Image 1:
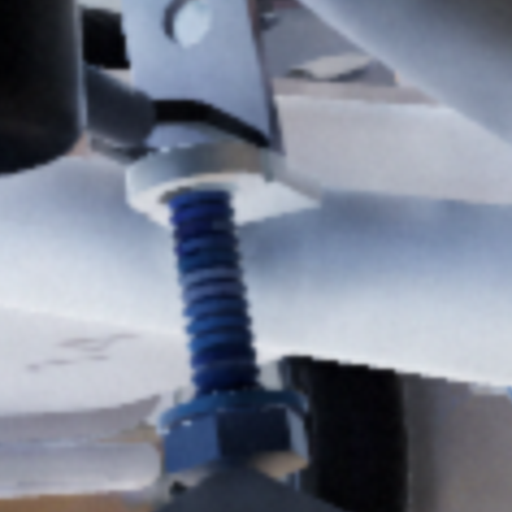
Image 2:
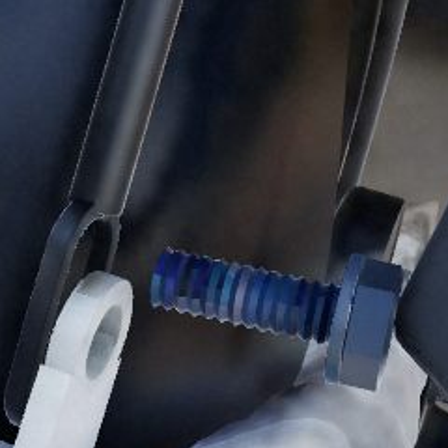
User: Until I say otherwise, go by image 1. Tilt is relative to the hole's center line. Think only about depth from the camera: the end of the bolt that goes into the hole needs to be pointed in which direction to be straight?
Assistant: Toward the camera
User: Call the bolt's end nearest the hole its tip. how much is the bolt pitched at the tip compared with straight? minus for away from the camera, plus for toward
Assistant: -4°
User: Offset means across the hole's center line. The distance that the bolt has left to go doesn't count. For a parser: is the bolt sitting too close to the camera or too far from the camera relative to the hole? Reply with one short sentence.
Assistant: It is too close to the camera.
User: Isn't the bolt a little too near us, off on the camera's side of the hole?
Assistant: Yes
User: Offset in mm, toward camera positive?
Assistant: 7.4 mm
